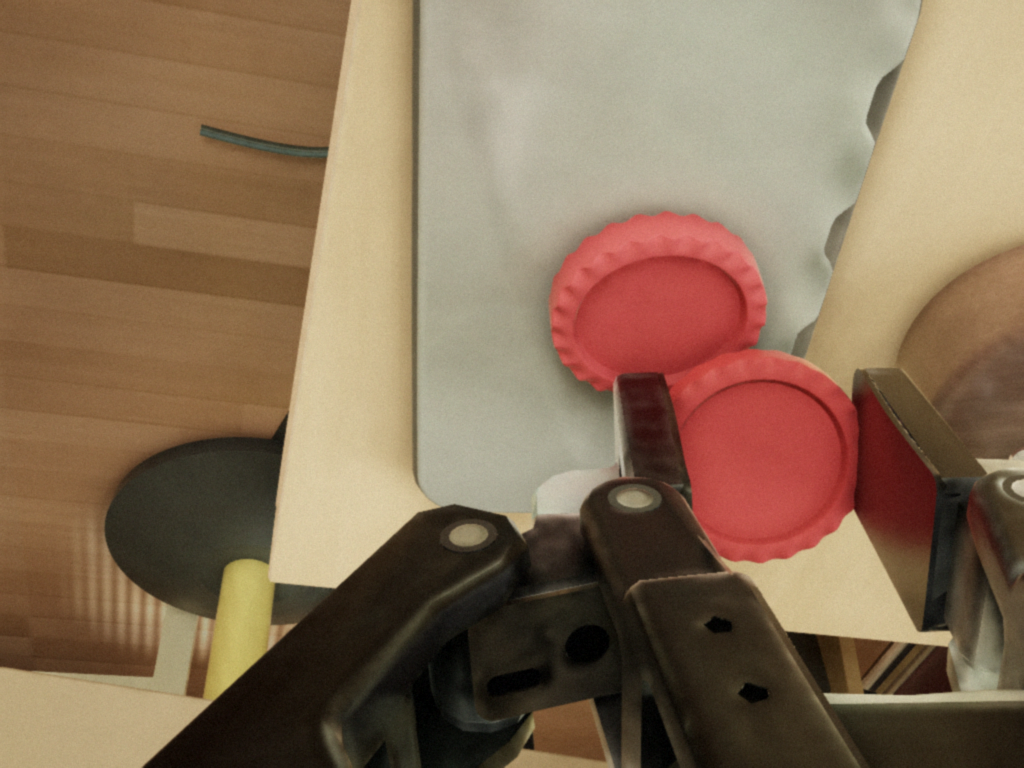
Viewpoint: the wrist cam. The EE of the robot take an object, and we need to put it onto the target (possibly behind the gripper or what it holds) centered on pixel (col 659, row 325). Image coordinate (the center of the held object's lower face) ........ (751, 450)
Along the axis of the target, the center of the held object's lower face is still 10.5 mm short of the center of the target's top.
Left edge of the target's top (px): (554, 351)
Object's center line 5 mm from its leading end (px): (757, 461)
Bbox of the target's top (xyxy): [551, 238, 767, 401]
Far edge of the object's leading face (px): (777, 543)
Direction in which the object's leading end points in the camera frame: [0.03, -0.27, 0.96]
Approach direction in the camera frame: [-0.05, -0.71, 0.71]
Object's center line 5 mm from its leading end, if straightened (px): (758, 475)
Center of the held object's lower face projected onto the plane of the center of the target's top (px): (738, 400)
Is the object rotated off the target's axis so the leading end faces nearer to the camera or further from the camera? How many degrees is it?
Further, 29 deg
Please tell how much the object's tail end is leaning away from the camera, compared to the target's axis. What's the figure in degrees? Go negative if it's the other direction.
-29
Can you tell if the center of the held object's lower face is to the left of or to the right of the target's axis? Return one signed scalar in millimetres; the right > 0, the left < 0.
8.8
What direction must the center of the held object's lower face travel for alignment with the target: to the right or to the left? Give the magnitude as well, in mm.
Left, 8.8 mm
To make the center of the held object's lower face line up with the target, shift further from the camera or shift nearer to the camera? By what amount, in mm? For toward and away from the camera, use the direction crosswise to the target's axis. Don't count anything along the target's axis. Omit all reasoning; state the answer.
Nearer, 19.9 mm
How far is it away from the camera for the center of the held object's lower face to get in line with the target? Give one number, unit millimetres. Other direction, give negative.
-19.9
